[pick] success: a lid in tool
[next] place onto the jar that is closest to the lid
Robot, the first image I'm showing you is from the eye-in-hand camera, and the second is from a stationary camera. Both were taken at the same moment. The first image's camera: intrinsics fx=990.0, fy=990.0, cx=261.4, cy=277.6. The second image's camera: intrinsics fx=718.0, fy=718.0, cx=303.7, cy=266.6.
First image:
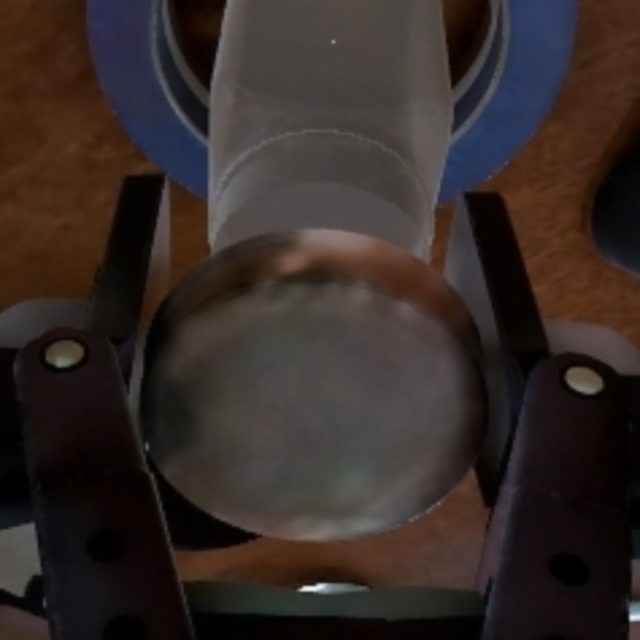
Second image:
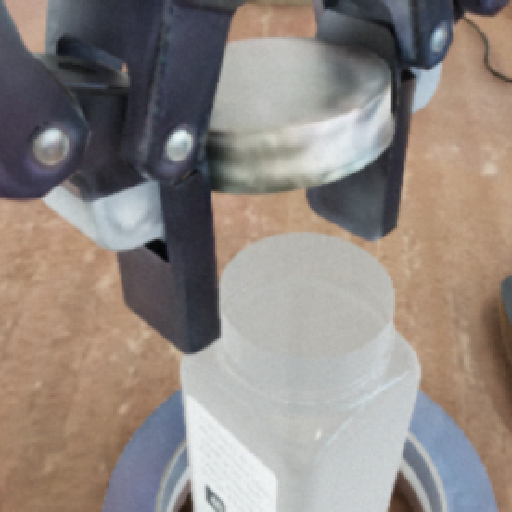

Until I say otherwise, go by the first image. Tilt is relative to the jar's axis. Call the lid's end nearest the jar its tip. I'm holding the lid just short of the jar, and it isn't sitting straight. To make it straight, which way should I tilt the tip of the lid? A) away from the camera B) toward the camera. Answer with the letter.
B
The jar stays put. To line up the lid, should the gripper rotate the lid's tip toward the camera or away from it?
Rotate the tip 9° toward the camera.
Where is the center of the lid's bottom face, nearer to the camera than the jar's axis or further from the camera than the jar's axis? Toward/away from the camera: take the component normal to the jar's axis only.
nearer
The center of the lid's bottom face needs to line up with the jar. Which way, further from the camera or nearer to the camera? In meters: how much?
further, 0.0113 m
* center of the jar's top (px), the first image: [319, 270]
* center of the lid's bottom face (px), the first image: [312, 371]
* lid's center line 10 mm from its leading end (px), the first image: [311, 421]
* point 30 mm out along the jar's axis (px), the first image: [313, 411]
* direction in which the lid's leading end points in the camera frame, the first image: [0.06, -0.56, 0.83]
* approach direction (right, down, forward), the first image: [0.07, -0.69, 0.72]
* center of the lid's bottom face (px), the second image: [269, 133]
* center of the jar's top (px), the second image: [307, 289]
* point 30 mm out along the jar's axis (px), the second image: [316, 168]
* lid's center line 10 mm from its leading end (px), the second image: [264, 80]
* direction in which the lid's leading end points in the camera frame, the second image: [0.06, 0.81, 0.58]
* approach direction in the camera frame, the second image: [-0.05, 0.74, 0.67]
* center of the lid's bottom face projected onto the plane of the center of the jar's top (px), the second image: [266, 263]
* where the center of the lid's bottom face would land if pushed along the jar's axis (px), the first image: [319, 217]
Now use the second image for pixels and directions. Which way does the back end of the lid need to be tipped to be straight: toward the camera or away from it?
The back end needs to be tipped toward the camera.
